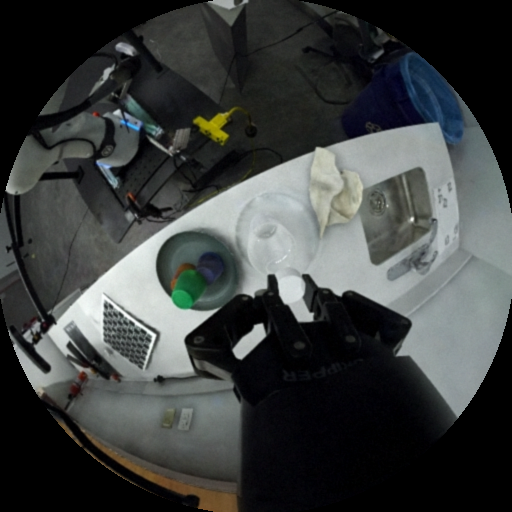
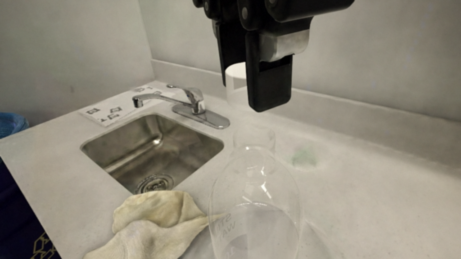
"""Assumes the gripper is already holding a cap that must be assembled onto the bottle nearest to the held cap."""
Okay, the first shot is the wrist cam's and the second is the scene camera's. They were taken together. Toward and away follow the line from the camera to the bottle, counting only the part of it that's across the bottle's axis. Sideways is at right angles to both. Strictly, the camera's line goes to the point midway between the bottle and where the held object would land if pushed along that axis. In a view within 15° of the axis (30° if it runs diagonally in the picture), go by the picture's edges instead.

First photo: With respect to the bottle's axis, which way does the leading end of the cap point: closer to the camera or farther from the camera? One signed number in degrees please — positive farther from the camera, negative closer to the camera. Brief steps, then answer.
If it were straight, the cap would be seen about 29° from end-on
It's seen about 30° from end-on
Its back end leans 30 - 29 = 1° farther from the camera, so its leading end points closer to the camera
=> -1
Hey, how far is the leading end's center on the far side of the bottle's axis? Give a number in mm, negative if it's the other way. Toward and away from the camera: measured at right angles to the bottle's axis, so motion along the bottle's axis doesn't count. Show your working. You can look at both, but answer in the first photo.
The first photo: leading end at (287, 280), bottle at (276, 264)
The second photo: leading end at (252, 99), bottle at (254, 158)
Let g be the gap along the axis, d the offset away from the first photo's camera, and s the offset to the right in the first photo
s ≈ 4.7 mm
In the first photo it looks 19.1 mm out along the axis: 0.39 g + 0.92 d - 0.03 s = 19.1
In the second photo it looks 33.6 mm out along the axis: 0.77 g + 0.49 d + 0.41 s = 33.6
Solving: g = 38.1 mm, d = 4.8 mm
=> 4.8
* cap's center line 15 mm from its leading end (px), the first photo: (289, 288)
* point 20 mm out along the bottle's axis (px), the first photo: (279, 271)
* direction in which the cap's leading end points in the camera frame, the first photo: [-0.01, -0.35, 0.94]
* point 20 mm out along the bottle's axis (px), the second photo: (254, 132)
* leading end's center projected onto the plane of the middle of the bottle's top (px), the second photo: (253, 152)
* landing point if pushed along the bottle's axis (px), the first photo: (281, 266)
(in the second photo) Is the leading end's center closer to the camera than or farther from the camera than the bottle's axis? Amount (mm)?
farther, 6.4 mm
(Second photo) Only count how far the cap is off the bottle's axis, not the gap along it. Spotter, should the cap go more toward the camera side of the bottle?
Yes
